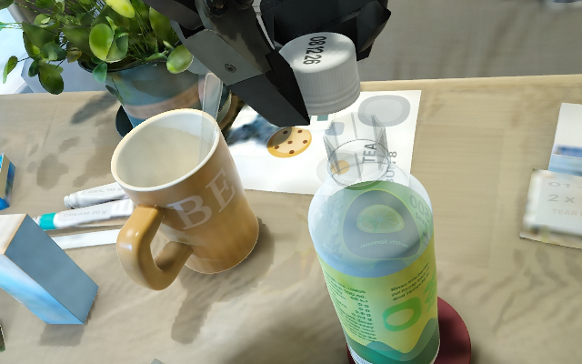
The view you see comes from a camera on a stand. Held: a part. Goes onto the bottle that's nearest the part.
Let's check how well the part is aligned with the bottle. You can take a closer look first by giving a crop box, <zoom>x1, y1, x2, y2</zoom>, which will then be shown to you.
<zoom>230, 20, 410, 200</zoom>
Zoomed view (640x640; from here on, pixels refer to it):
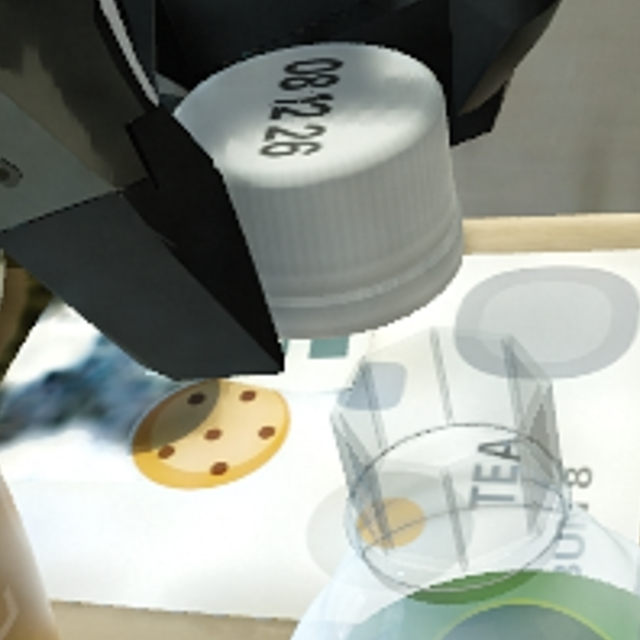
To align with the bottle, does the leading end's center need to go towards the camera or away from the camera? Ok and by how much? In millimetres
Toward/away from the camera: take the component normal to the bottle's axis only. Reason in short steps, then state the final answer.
Leading end at x=327, y=266, bottle at x=438, y=397
Gap along the axis ≈ 17.7 mm
Pushed straight on, it lands at x=353, y=378
Its miss has a component of 37.2 px away from the camera
Scale that way ≈ 5.41 px/mm
Offset = 37.2 / 5.41 = 6.9 mm
Final answer: Towards, 6.9 mm
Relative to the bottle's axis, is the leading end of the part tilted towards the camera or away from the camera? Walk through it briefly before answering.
If it were straight, the part would be seen about 53° from end-on
It's seen about 58° from end-on
Its top leans 58 - 53 = 5° away from the camera, so its leading end points towards the camera
Final answer: Towards
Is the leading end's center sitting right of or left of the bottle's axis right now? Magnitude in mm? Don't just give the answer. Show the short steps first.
Leading end at x=327, y=266, bottle at x=438, y=397
Gap along the axis ≈ 17.7 mm
Pushed straight on, it lands at x=353, y=378
Its miss has a component of 78.7 px left
Scale that way ≈ 8.25 px/mm
Offset = 78.7 / 8.25 = 9.5 mm
Final answer: Left, 9.5 mm
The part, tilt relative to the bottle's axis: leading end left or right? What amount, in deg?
Left, 4 degrees
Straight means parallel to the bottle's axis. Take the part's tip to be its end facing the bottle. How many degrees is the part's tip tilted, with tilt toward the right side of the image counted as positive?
-4°
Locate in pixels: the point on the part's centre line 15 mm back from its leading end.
x=310, y=150
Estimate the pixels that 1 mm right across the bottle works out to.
8.4
